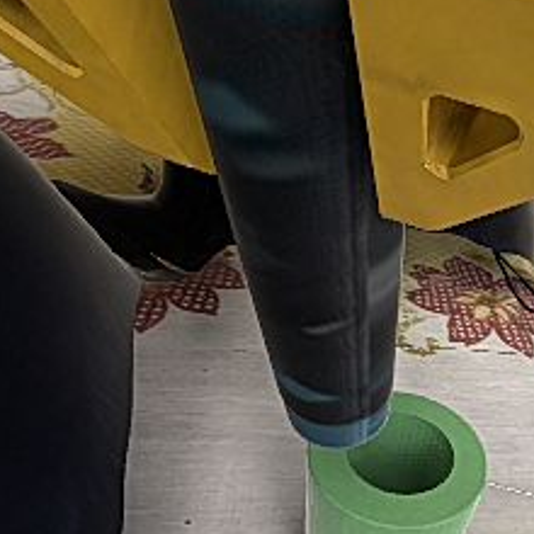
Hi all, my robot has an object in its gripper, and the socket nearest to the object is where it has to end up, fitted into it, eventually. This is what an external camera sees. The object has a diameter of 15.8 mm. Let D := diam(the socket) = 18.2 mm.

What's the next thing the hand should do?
Swing the object's back end 4° to the right and 14° away from the viewer, pivoting on its bottom. Move the object 10.5 mm to the right and 1.5 mm away from the viewer. Then push it straight in.
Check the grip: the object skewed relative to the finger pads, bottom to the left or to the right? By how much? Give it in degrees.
0°
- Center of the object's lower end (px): (339, 405)
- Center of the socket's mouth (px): (401, 450)
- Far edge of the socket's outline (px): (404, 413)
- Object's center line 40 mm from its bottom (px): (312, 129)
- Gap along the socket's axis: 9.5 mm
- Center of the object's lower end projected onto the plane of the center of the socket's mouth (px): (336, 448)
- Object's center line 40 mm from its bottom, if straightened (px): (366, 95)
